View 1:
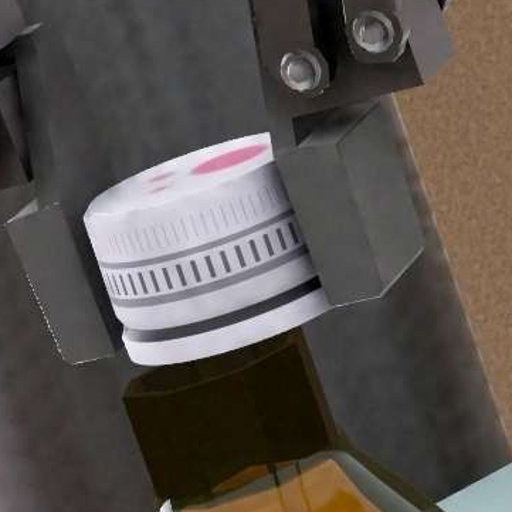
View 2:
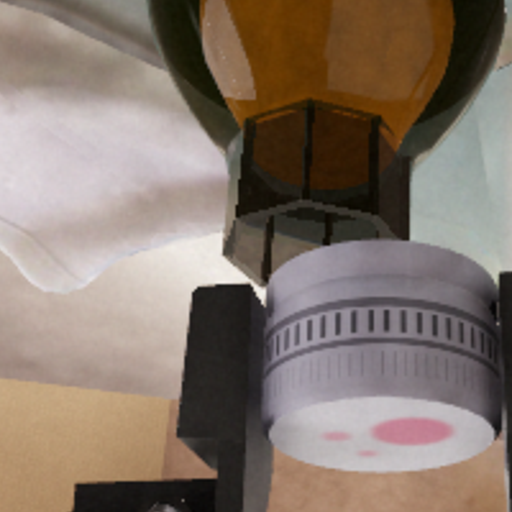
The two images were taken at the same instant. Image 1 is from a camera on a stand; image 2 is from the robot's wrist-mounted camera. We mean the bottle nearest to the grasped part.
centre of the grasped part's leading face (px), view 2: (381, 299)
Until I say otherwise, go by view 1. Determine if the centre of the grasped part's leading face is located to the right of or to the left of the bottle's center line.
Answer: right
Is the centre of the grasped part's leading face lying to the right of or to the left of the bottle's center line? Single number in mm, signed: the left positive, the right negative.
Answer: -5.6
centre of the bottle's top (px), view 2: (315, 254)
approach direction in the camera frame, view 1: [0.32, 0.93, 0.20]
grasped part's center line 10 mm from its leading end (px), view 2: (381, 372)
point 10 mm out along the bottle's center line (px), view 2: (311, 325)
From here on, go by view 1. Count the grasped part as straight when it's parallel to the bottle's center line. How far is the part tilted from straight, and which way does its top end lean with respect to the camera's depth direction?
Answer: 2 degrees, top end toward the camera
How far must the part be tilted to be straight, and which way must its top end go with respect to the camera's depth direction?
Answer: 2 degrees, top end away from the camera
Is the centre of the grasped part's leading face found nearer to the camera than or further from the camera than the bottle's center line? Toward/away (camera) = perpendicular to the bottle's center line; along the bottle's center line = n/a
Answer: nearer
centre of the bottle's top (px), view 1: (211, 361)
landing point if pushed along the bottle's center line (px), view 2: (382, 264)
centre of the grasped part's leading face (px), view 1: (246, 316)
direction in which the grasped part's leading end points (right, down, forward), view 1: [0.31, 0.92, 0.23]
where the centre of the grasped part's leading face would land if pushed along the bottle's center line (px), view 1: (259, 356)
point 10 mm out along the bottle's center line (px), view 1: (184, 284)
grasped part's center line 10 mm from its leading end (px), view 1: (218, 238)
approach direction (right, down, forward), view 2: [0.02, -0.90, 0.43]
